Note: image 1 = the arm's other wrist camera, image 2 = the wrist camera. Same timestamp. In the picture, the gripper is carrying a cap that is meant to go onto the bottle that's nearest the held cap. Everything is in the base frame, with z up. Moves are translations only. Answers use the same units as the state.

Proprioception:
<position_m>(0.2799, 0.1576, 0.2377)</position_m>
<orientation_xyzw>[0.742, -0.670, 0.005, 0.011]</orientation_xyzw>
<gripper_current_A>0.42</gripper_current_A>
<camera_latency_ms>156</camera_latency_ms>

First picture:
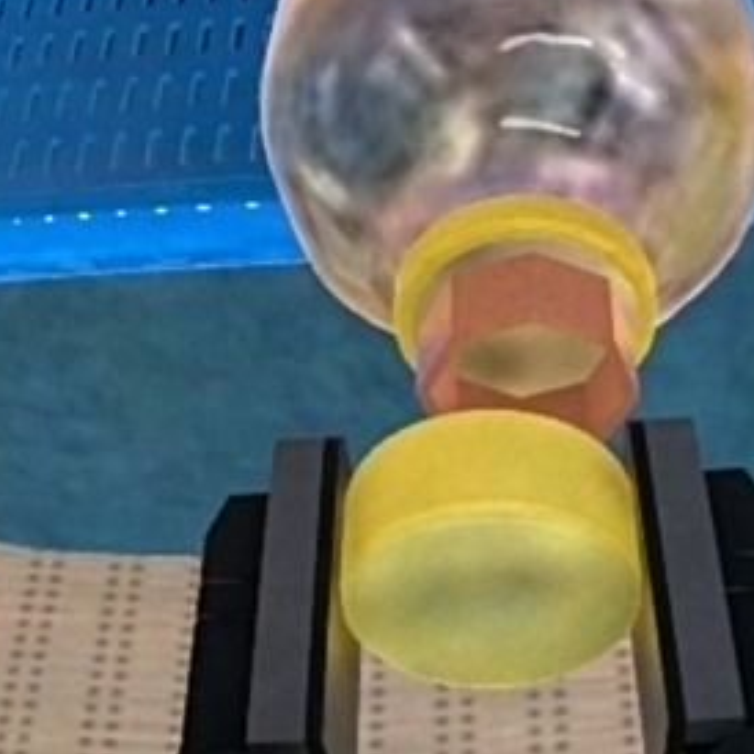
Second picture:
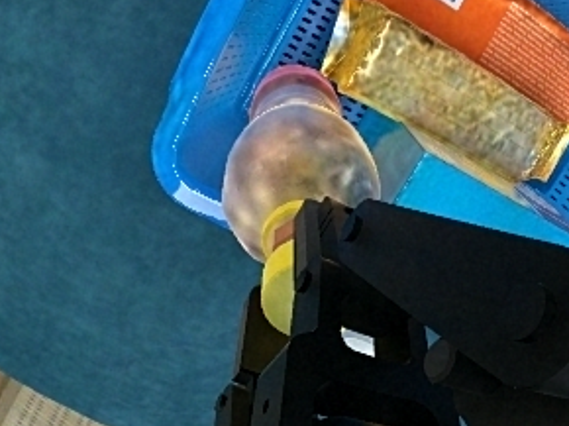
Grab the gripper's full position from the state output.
(0.2799, 0.1576, 0.2377)

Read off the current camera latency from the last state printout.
156 ms

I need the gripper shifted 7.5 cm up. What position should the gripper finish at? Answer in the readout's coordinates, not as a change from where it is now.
(0.2799, 0.1576, 0.3127)

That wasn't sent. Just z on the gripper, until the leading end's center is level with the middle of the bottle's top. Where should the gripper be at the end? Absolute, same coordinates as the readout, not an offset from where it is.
(0.2799, 0.1576, 0.2231)
